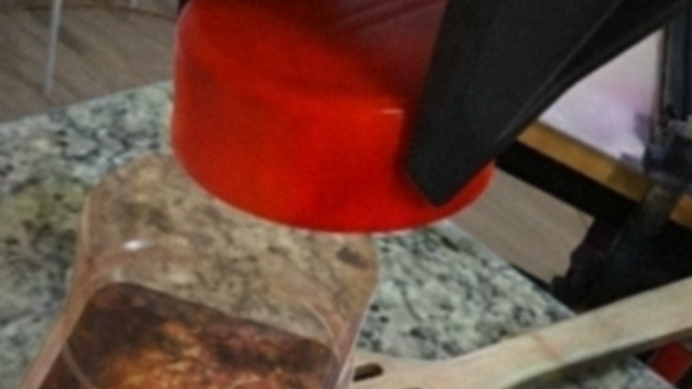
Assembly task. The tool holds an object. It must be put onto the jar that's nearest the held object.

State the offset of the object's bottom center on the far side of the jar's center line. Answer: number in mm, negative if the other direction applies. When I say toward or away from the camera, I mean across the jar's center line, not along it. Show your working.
Bottom at (333, 142), jar at (235, 235)
Gap along the axis ≈ 11.3 mm
Pushed straight on, it lands at (317, 193)
Its miss has a component of 63.4 px away from the camera
Scale that way ≈ 3.25 px/mm
Offset = 63.4 / 3.25 = 19.5 mm
=> 19.5
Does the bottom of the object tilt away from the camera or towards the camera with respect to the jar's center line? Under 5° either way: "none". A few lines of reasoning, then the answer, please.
If it were straight, the object would be seen about 60° from end-on
It's seen about 60° from end-on
Its tail end leans 60 - 60 = 0°
=> none
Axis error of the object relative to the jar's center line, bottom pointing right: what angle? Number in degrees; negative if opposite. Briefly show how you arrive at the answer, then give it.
Bottom at (333, 142)
20 mm back along its center line: (345, 38)
If it were straight, that would be at (365, 43)
The difference has a component of 20.4 px left
At about 6.03 px/mm, that's 20.4 / 6.03 = 3.4 mm
Its tail end leans asin(3.4 / 20) = 10° that way, so its bottom points right
=> 10
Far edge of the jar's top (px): (262, 157)
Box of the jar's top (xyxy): [81, 148, 378, 342]
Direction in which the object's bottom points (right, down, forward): [-0.11, 0.80, 0.59]
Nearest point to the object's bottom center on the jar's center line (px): (250, 181)
